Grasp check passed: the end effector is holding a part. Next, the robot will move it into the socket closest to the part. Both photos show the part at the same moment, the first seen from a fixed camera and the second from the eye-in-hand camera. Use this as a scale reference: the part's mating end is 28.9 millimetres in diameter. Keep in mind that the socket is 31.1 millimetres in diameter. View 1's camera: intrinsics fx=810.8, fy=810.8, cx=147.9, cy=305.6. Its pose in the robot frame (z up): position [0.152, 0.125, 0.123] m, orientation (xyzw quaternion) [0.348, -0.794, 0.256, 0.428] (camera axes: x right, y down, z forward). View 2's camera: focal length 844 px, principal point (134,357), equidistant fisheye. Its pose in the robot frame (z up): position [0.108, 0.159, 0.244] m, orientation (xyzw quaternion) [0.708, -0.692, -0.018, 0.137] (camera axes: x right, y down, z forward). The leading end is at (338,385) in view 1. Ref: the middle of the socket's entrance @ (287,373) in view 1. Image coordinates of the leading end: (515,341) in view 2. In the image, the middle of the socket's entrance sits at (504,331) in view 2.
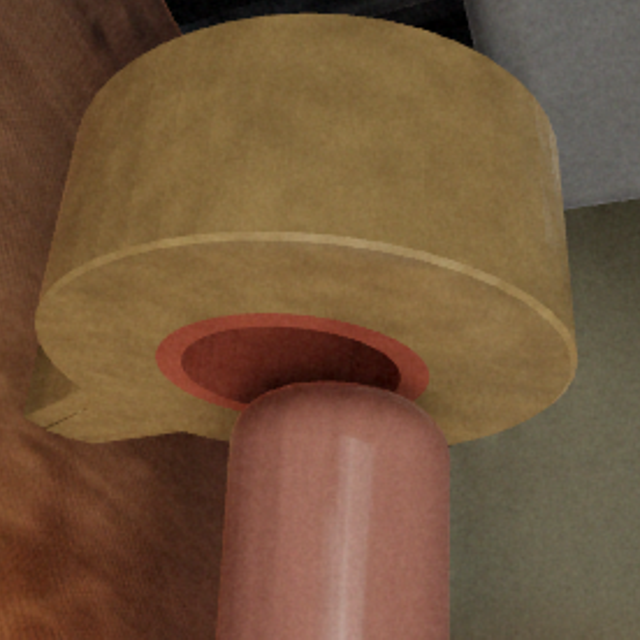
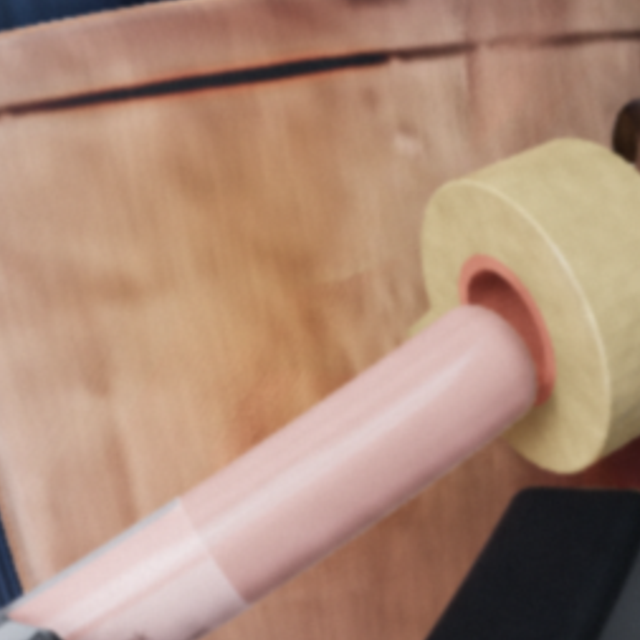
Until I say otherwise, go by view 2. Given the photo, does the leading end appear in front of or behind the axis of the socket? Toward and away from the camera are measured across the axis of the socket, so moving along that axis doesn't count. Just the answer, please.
In front
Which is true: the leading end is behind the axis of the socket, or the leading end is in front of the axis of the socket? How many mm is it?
6.9 mm in front
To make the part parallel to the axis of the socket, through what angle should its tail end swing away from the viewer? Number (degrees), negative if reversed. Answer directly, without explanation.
-9
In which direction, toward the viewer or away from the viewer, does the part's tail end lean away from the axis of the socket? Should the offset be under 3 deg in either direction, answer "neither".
Away
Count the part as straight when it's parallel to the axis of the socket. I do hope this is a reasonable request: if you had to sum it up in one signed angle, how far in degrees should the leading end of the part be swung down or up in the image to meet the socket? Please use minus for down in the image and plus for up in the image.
-10°
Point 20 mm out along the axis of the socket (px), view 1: (277,512)
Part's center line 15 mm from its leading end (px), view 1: (334,495)
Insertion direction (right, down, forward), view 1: [0.15, -0.89, 0.44]
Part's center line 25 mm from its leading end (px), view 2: (429,405)
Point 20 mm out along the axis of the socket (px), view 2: (435,365)
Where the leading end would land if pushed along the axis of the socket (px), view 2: (523,337)
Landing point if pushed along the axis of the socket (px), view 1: (339,370)
